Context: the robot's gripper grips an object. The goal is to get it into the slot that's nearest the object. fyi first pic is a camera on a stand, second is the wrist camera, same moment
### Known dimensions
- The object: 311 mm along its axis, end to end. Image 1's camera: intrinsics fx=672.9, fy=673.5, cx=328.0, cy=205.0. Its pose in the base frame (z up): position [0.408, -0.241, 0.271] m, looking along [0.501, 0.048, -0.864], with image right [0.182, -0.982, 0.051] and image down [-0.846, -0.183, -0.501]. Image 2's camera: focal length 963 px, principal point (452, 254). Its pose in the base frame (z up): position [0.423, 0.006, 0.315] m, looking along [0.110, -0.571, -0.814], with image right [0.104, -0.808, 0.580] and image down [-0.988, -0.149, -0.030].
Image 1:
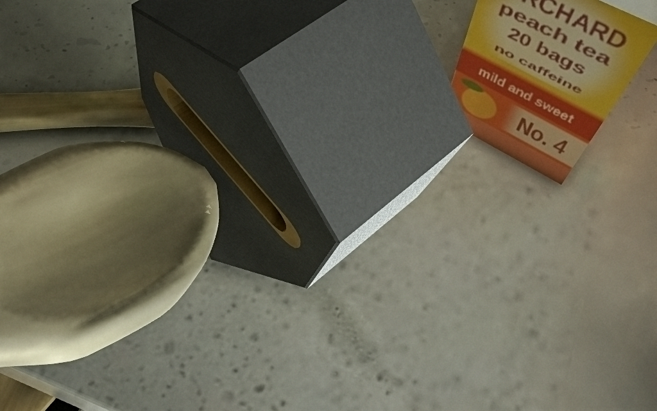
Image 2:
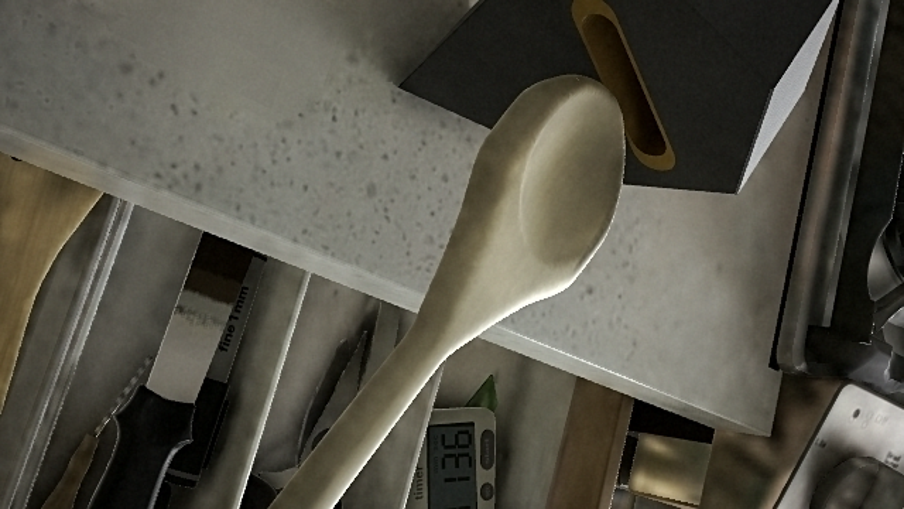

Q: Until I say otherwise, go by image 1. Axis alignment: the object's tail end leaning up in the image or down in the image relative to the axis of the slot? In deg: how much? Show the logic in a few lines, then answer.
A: Leading end at (210, 177)
50 mm back along its center line: (47, 261)
If it were straight, that would be at (60, 283)
The difference has a component of 24.9 px up in the image
At about 3.88 px/mm, that's 24.9 / 3.88 = 6.4 mm
Its tail end leans asin(6.4 / 50) = 7° that way, so its leading end points down in the image
Final answer: up, 7°
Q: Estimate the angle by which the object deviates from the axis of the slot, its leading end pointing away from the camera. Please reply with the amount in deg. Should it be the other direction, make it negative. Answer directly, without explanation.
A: 5
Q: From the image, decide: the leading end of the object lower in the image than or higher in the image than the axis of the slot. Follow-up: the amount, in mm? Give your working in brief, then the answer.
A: Leading end at (210, 177), slot at (225, 159)
Gap along the axis ≈ 6.5 mm
Pushed straight in, it lands at (227, 165)
Its miss has a component of 6.5 px down in the image
Scale that way ≈ 3.42 px/mm
Offset = 6.5 / 3.42 = 1.9 mm
Final answer: lower, 1.9 mm
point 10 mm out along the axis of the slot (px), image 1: (197, 178)
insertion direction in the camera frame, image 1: [0.73, -0.57, 0.37]
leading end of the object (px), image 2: (612, 105)
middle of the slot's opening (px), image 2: (625, 88)
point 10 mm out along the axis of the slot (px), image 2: (609, 109)
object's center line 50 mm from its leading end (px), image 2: (536, 205)
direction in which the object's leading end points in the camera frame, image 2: [0.52, -0.65, 0.56]
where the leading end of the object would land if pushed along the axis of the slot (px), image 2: (622, 92)
